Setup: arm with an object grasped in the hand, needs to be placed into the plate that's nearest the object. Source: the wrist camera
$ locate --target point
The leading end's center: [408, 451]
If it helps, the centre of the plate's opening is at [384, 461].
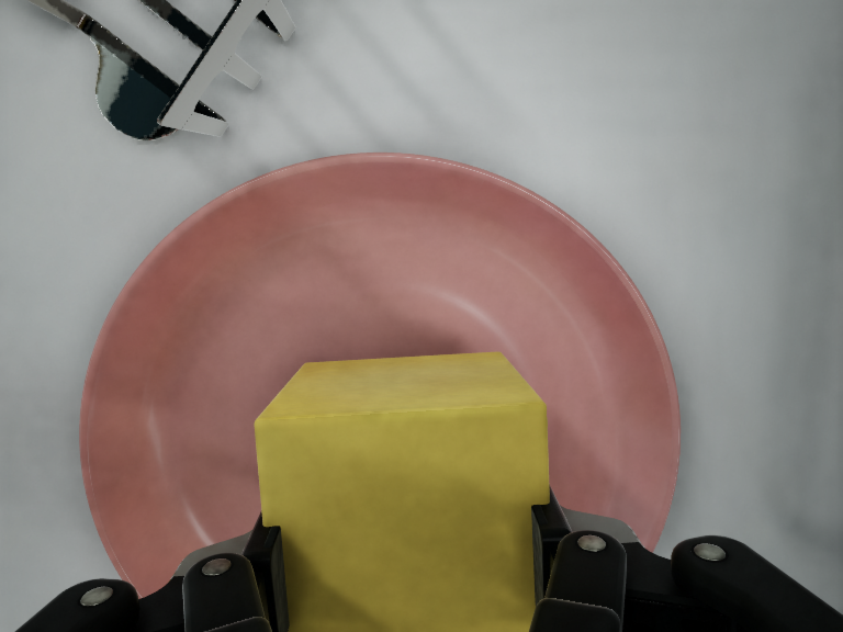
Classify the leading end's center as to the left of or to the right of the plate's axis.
Right
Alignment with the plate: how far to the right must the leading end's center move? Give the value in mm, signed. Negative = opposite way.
-7.5
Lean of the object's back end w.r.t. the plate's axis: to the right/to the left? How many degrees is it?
Left, 1°
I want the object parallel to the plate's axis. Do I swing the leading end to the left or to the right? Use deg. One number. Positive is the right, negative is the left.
-1
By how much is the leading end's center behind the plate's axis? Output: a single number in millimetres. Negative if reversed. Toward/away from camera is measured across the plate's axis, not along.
-9.4
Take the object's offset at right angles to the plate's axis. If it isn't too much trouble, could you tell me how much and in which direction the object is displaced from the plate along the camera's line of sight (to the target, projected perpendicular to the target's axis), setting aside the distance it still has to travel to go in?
9.4 mm toward the camera
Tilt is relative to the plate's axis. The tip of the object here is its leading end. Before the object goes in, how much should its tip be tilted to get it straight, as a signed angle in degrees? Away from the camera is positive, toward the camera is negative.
-5°
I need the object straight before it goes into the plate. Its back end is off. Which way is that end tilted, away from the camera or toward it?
Toward the camera.
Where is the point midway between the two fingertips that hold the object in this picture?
[409, 496]
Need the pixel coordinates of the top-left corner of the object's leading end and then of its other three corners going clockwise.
[303, 362], [502, 350], [509, 536], [317, 548]
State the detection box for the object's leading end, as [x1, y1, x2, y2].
[303, 350, 509, 548]
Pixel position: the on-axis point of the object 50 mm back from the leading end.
[408, 524]
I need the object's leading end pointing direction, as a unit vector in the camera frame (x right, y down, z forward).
[-0.02, -0.11, 0.99]
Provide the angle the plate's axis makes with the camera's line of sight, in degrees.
25°
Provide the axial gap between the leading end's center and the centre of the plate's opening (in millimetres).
12.6 mm
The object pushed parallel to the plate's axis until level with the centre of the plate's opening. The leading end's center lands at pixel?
[408, 435]
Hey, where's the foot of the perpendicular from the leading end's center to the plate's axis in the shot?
[383, 479]
